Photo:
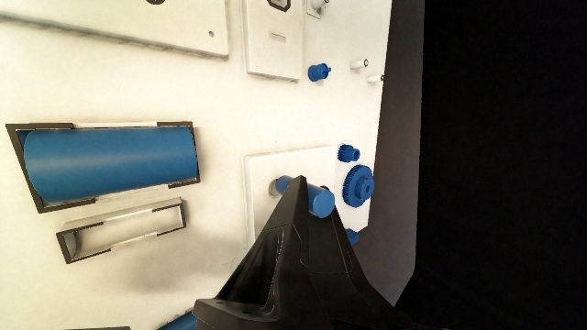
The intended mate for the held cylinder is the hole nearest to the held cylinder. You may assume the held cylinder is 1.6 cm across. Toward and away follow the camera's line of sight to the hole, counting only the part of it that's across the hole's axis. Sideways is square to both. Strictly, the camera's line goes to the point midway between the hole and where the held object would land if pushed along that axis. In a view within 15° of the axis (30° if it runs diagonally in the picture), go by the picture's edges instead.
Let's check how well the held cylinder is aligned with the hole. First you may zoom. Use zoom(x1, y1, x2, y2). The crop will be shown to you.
zoom(210, 100, 350, 240)
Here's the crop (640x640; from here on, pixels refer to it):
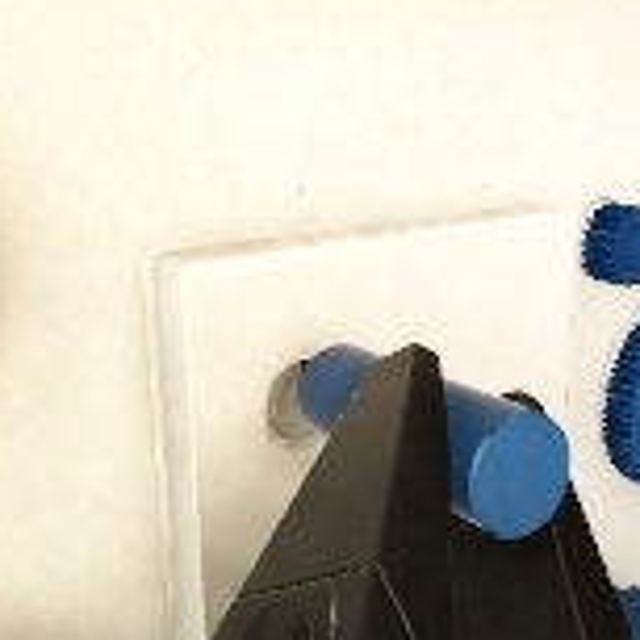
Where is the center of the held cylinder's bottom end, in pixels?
(338, 389)
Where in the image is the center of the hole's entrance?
(304, 400)
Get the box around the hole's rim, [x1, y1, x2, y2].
[267, 359, 339, 441]
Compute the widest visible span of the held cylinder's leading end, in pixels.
94
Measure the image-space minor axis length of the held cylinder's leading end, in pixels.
80
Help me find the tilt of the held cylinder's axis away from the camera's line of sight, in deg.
31
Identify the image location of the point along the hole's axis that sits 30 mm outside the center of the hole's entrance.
(399, 451)
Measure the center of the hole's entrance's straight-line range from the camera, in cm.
17.0 cm
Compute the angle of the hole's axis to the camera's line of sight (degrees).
38
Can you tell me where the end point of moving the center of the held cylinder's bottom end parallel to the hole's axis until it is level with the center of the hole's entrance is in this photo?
(274, 358)
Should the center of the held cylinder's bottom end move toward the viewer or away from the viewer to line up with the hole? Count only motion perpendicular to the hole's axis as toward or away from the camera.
away
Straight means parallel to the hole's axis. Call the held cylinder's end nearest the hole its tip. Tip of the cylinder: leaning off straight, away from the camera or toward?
Away
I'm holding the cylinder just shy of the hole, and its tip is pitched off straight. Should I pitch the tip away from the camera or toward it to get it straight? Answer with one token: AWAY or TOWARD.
TOWARD
